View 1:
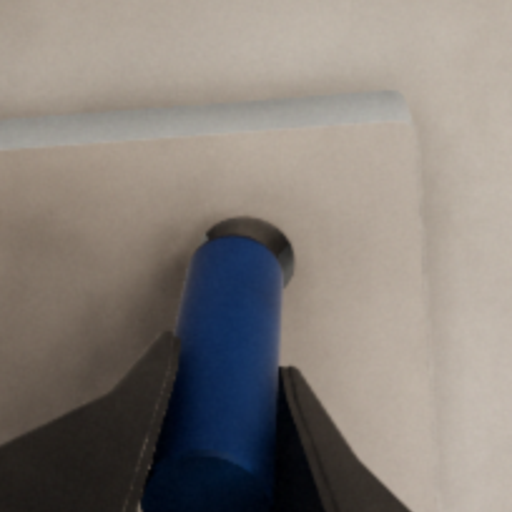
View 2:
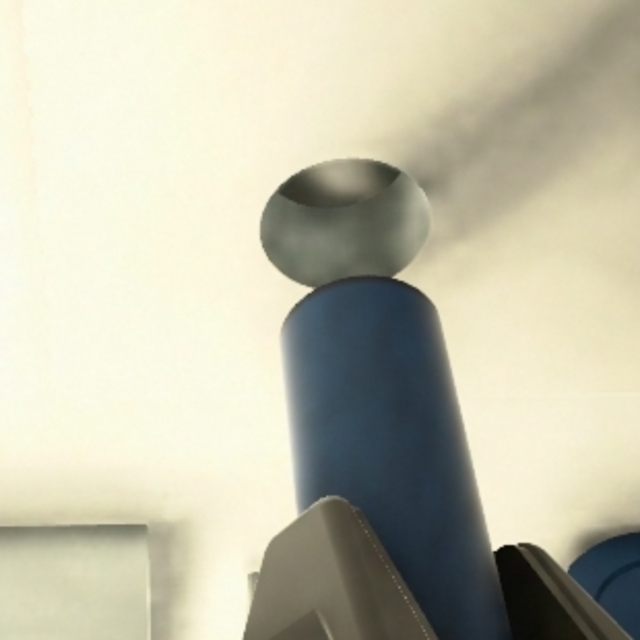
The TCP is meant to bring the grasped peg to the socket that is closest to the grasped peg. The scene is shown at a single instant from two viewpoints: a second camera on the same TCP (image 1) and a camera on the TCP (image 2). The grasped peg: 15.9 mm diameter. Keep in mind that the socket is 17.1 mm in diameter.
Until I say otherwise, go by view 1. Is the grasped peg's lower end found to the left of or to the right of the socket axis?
left
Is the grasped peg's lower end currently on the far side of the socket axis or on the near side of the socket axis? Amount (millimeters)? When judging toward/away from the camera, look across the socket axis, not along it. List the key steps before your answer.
View 1: leading end at (235, 275), socket at (245, 261)
View 2: leading end at (360, 333), socket at (345, 227)
Let g be the gap along the axis, d the offset away from view 1's camera, and s the offset to the right in view 1
s ≈ -1.4 mm
In view 1 it looks 2.4 mm out along the axis: 0.51 g + 0.86 d + 0.01 s = 2.4
In view 2 it looks 10.4 mm out along the axis: 0.64 g - 0.71 d - 0.29 s = 10.4
Solving: g = 11.3 mm, d = -3.9 mm
Answer: 3.9 mm to the near side
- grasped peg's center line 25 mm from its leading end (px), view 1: (223, 371)
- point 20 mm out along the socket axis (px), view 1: (238, 327)
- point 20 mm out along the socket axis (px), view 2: (366, 366)
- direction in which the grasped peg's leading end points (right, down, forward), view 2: [-0.06, -0.66, 0.75]
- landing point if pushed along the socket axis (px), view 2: (348, 258)
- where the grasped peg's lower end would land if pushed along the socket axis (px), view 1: (239, 241)
